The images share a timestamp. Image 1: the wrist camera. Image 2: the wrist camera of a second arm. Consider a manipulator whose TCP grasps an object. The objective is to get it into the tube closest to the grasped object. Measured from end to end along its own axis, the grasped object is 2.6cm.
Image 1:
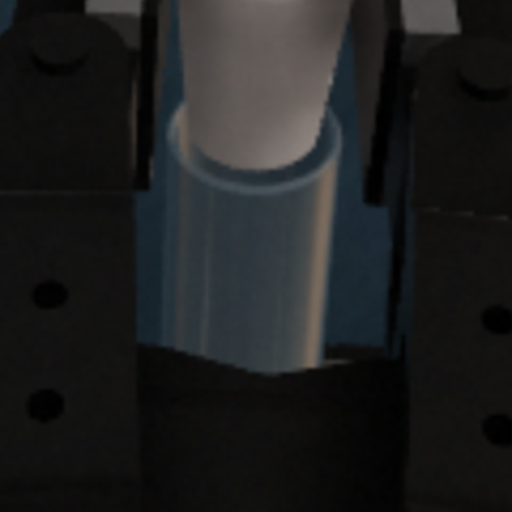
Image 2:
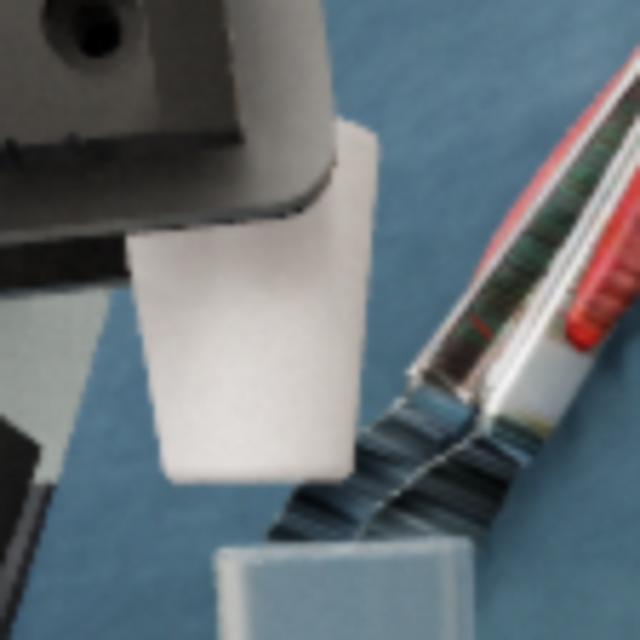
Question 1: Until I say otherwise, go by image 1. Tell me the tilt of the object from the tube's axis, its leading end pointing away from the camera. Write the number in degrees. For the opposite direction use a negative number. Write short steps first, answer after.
If it were straight, the object would be seen about 50° from end-on
It's seen about 52° from end-on
Its tail end leans 52 - 50 = 2° farther from the camera, so its leading end points closer to the camera
So: -2
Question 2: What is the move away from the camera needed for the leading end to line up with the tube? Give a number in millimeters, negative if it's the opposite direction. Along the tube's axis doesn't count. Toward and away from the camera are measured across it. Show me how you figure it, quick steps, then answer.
Image 1: leading end at (252, 130), tube at (254, 129)
Image 2: leading end at (259, 480), tube at (343, 542)
Let g be the gap along the axis, d the offset away from image 1's camera, and s the offset to the right in image 1
s ≈ -0.3 mm
In image 1 it looks -0.2 mm out along the axis: 0.77 g + 0.64 d = -0.2
In image 2 it looks -6.5 mm across the axis (right is positive): 1.0 d - 0.04 s = -6.5
Solving: g = 5.2 mm, d = -6.5 mm
So: +6.5
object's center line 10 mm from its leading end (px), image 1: (258, 60)
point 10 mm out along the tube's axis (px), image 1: (258, 62)
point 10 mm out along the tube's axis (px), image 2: (336, 416)
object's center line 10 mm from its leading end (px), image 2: (254, 352)
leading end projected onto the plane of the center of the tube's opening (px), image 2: (263, 545)
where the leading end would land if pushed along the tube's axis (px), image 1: (250, 165)
